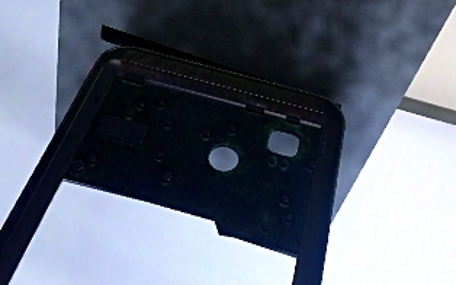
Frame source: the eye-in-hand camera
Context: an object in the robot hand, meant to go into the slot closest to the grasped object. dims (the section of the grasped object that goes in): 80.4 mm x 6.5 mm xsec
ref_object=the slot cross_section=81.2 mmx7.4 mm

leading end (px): (225, 75)
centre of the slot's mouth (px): (218, 71)
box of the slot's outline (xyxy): [100, 24, 342, 118]
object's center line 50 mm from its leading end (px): (176, 216)
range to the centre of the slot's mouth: 22.3 cm
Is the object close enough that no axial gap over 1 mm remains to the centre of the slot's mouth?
yes
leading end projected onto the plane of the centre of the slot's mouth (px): (226, 74)
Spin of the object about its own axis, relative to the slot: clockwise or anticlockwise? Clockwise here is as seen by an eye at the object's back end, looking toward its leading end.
anticlockwise
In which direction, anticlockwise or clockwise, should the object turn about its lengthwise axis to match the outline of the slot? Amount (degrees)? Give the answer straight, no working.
clockwise, 5 degrees
